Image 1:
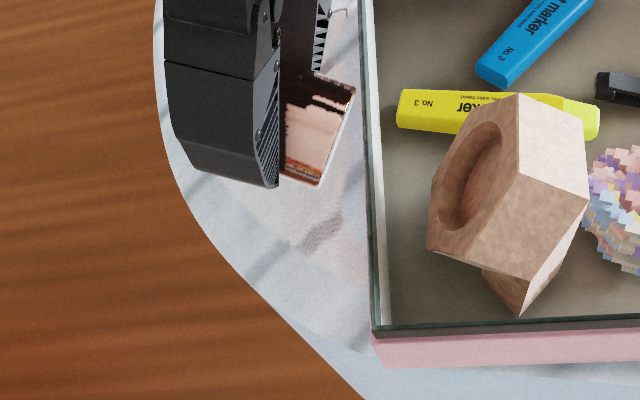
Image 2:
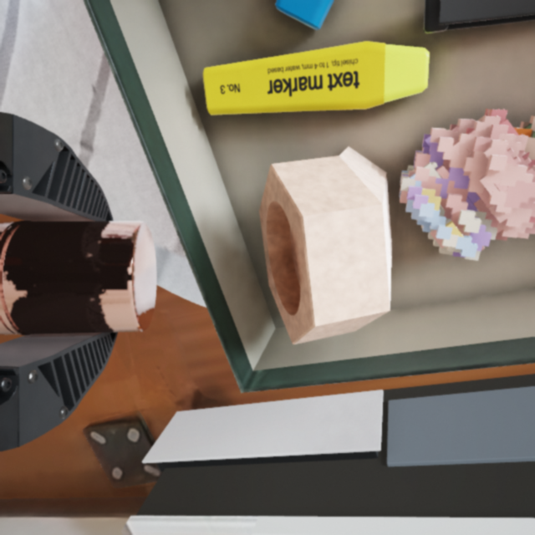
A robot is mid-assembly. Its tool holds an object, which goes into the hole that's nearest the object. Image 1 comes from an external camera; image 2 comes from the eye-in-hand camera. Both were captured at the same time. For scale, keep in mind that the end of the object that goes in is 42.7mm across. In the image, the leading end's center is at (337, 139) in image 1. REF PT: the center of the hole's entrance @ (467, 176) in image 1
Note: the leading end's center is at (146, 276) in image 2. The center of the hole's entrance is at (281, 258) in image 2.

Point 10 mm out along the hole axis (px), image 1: (445, 167)
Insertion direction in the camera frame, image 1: [0.93, 0.33, 0.18]
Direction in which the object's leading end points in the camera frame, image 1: [0.93, 0.36, -0.03]
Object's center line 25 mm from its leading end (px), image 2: (80, 276)
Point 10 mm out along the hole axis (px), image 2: (257, 262)
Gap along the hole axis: 52.7 mm
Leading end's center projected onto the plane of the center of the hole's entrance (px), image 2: (276, 254)
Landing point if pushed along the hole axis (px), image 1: (456, 184)
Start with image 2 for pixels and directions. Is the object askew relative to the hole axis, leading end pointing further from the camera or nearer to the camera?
Nearer
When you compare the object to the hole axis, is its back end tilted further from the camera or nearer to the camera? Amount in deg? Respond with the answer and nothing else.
7.6° further
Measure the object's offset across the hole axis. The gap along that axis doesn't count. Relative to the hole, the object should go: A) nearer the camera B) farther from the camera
A
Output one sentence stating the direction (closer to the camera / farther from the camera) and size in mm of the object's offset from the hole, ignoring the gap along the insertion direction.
The object is 7.9 mm farther from the camera.
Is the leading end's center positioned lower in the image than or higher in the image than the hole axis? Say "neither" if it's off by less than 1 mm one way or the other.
Higher
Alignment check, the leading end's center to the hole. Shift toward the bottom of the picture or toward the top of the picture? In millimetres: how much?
2.2 mm down
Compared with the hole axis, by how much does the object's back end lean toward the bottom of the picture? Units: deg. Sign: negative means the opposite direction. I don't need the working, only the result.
-9.1
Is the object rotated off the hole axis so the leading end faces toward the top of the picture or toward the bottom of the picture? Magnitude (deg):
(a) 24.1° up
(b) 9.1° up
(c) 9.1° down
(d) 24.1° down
c
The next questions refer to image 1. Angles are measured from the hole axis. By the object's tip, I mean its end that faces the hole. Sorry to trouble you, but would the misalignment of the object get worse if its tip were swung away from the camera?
No
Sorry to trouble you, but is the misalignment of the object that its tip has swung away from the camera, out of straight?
No
